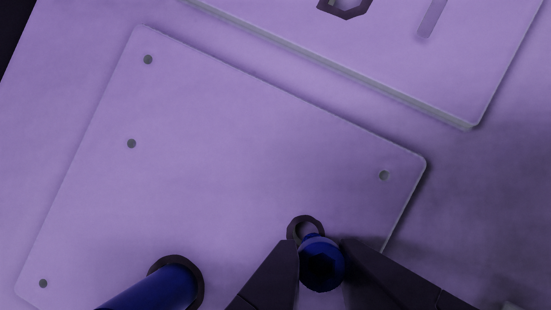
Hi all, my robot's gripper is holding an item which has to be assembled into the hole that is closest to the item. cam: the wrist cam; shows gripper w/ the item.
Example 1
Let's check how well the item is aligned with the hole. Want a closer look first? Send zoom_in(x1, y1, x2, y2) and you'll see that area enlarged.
zoom_in(260, 190, 360, 290)
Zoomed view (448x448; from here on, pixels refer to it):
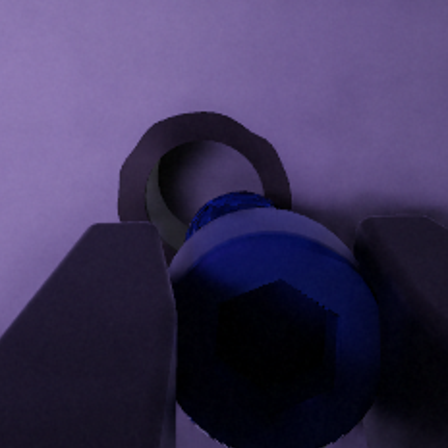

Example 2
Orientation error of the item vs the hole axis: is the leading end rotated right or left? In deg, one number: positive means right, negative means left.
-6

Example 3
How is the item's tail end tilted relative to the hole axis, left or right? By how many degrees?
6° right

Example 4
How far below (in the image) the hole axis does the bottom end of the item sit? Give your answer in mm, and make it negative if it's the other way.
3.2

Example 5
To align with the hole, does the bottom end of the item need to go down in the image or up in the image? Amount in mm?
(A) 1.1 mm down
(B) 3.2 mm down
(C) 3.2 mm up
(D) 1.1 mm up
C

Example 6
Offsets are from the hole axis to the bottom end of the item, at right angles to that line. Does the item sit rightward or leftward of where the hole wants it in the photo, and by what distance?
Rightward, 2.7 mm

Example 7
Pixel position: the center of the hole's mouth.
(204, 200)

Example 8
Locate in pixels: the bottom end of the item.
(241, 246)

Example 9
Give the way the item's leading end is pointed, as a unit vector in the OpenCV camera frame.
[0.05, 0.03, 1.00]

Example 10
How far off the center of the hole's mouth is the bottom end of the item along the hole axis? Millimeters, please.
Hard to tell from nearly end-on: roughly 0 to 10 mm. A look from the side would help.

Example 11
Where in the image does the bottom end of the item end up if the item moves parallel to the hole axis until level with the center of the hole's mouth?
(241, 244)

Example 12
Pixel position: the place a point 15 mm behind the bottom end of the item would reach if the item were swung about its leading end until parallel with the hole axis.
(227, 296)
